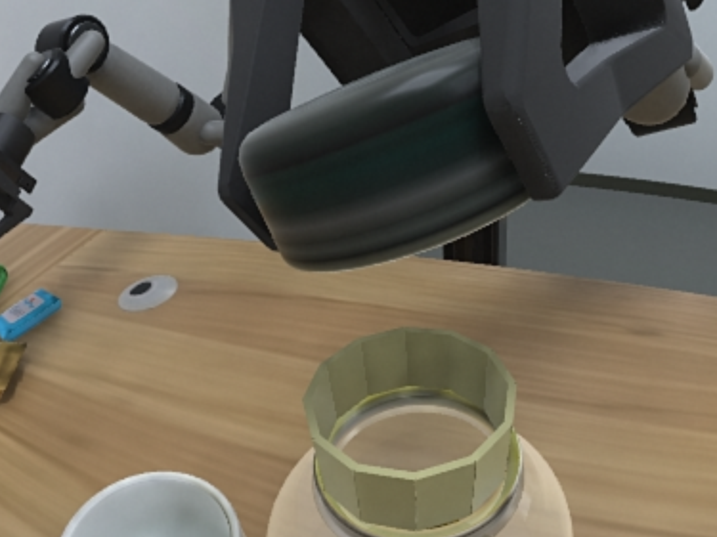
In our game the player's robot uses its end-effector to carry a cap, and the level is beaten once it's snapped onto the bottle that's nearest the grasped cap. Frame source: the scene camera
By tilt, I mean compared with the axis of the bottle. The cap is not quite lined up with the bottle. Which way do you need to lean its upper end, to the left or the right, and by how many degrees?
To the right, 16°
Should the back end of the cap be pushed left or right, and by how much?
Right, 16°
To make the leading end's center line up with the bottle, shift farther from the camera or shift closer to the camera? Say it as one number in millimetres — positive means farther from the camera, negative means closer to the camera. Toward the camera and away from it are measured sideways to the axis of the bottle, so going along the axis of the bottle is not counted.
-6
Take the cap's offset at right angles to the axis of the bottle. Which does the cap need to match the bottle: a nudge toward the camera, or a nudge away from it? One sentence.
It needs a nudge toward the camera.
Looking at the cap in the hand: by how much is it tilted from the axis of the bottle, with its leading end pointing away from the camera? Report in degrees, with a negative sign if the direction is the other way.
-9
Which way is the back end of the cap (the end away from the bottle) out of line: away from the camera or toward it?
Away from the camera
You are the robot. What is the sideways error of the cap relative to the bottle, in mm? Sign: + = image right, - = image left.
+3 mm
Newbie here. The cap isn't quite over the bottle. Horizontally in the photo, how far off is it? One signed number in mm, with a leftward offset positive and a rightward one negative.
-3 mm
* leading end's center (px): [419, 198]
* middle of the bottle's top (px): [410, 392]
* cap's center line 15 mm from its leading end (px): [378, 99]
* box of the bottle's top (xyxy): [304, 326, 516, 478]
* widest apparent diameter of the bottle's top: 213 px
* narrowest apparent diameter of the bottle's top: 150 px
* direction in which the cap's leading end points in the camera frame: [0.41, 0.84, 0.36]
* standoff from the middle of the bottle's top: 32 mm
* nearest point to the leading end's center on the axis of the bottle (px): [396, 218]
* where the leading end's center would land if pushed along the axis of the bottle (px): [429, 368]
